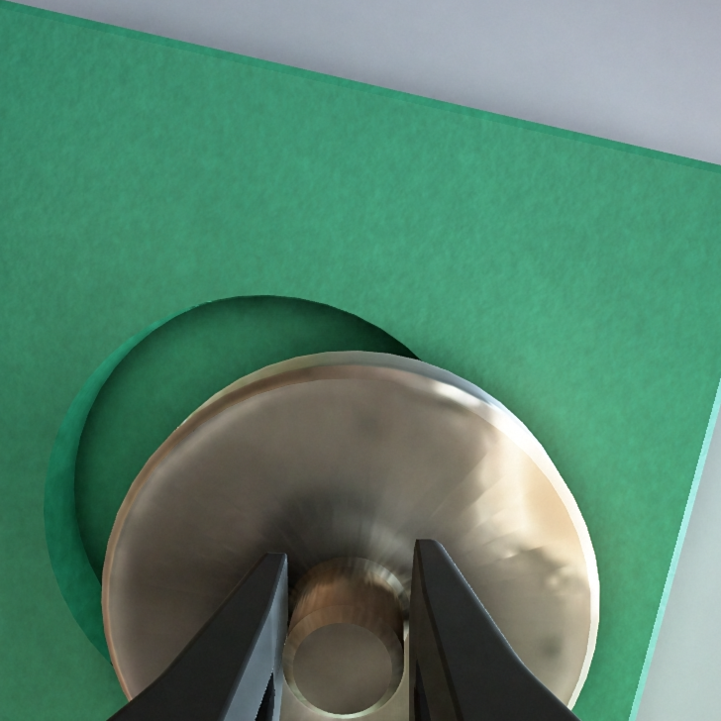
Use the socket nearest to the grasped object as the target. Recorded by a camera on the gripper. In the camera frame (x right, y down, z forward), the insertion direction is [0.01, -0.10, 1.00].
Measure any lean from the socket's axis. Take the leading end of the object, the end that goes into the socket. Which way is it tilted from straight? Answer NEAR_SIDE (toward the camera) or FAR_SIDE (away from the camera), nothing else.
NEAR_SIDE
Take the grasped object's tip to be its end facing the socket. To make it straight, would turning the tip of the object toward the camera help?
No
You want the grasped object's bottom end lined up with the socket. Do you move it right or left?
left
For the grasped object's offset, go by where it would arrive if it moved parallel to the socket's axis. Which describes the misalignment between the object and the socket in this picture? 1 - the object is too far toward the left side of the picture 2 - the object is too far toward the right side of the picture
2
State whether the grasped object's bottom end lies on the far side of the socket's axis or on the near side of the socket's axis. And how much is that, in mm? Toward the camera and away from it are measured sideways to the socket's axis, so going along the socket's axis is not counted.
2.8 mm to the far side
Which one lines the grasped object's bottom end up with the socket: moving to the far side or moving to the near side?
near side
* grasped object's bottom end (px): (353, 571)
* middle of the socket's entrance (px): (265, 516)
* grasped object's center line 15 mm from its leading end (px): (348, 618)
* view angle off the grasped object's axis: 24.7°
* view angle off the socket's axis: 19.3°
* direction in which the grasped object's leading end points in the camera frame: [0.02, -0.16, 0.99]
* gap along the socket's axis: 5.3 mm
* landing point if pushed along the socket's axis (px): (355, 558)
